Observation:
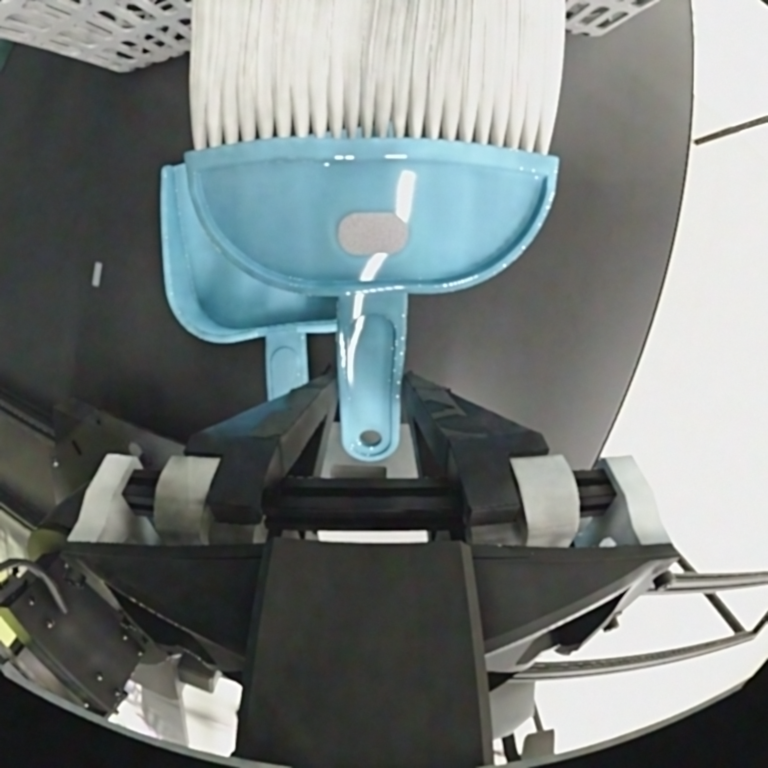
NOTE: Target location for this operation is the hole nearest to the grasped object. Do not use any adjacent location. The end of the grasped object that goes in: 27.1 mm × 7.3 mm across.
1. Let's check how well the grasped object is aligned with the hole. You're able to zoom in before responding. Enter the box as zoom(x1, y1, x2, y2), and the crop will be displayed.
zoom(240, 290, 510, 560)
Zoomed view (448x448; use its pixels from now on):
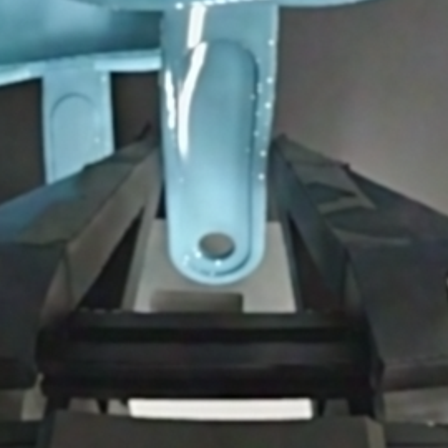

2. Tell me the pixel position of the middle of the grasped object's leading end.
(214, 276)

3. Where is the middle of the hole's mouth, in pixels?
(196, 302)

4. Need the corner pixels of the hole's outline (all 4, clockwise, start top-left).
(151, 288), (243, 292), (243, 316), (148, 313)

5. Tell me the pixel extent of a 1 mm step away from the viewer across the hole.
2.5

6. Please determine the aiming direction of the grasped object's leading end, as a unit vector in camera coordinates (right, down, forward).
[-0.04, 0.82, 0.57]

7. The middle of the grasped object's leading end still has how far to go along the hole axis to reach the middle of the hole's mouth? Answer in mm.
13 mm

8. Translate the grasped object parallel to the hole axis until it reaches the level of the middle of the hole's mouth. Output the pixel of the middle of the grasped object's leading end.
(214, 304)

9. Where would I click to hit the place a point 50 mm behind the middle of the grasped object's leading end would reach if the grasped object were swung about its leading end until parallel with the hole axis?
(216, 143)

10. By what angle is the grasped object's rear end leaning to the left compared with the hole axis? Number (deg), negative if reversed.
-1

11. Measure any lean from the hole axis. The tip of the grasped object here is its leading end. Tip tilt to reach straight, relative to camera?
4° away from the camera.

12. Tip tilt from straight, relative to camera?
4° toward the camera.

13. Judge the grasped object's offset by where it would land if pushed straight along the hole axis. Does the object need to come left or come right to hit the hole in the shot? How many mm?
Left, 5 mm

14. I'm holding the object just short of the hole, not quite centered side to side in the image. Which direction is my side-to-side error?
Rightward.

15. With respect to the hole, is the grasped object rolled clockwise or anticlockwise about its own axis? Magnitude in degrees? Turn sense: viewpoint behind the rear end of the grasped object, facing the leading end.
anticlockwise, 1°
